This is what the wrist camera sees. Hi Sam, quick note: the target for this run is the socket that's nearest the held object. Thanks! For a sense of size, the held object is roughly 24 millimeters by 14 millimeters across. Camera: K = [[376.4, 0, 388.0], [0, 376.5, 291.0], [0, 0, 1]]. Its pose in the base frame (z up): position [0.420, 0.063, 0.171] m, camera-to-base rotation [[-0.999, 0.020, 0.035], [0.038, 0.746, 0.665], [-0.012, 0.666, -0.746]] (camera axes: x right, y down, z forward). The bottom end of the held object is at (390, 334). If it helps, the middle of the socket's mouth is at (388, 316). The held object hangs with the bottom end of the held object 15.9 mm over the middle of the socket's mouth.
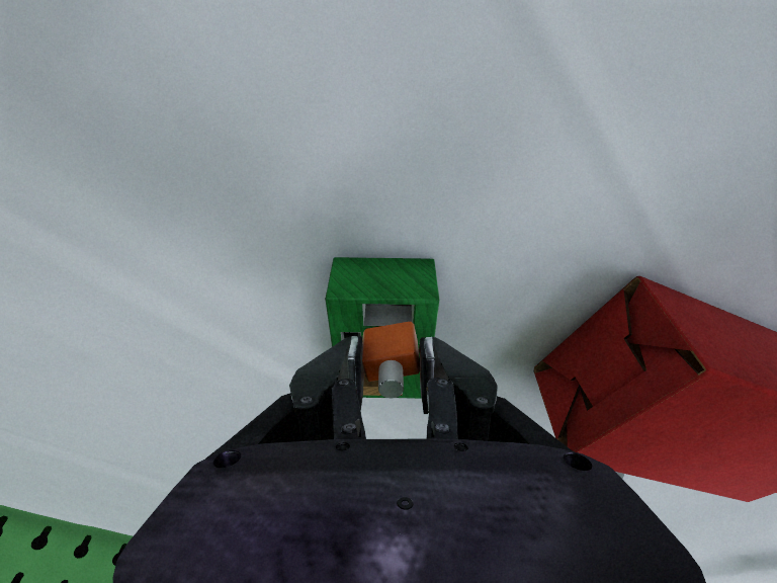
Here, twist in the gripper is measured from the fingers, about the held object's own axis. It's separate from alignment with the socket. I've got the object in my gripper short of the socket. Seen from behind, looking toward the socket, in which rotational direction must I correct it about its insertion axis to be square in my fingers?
Clockwise
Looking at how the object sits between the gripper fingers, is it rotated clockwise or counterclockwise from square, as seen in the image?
Counterclockwise
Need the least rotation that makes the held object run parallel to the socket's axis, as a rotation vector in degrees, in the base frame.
[-12, 1, 0]
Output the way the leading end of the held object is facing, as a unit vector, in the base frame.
[0.02, 0.20, -0.98]
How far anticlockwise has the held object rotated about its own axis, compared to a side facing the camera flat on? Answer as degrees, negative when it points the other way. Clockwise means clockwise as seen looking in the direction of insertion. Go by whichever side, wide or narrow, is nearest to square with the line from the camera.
11.4
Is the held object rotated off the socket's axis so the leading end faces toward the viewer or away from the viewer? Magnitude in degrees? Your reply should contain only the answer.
away, 11.7°
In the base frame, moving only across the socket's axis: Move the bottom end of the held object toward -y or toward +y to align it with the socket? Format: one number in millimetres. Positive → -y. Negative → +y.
-3.9
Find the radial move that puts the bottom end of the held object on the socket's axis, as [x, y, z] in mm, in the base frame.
[1.5, 3.9, 0.0]
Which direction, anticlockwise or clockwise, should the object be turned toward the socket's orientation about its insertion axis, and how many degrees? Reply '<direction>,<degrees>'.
clockwise,12.4
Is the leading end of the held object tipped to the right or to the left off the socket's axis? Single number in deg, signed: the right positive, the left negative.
-0.6
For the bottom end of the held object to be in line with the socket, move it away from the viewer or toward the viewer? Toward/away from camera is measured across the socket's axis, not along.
away
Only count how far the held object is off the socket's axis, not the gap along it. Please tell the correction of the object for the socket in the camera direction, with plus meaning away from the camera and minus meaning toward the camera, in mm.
+4.0 mm
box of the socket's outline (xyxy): [361, 304, 414, 327]
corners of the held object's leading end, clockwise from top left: (363, 327), (412, 319), (416, 341), (370, 349)
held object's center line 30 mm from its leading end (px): (390, 378)
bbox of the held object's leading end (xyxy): [363, 319, 416, 349]
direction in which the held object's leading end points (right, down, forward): [0.00, -0.50, 0.87]
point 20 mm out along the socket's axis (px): (387, 346)
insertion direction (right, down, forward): [0.01, -0.67, 0.75]
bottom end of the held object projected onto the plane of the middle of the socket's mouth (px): (390, 311)
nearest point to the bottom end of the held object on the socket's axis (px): (387, 340)
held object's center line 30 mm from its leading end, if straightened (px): (390, 388)
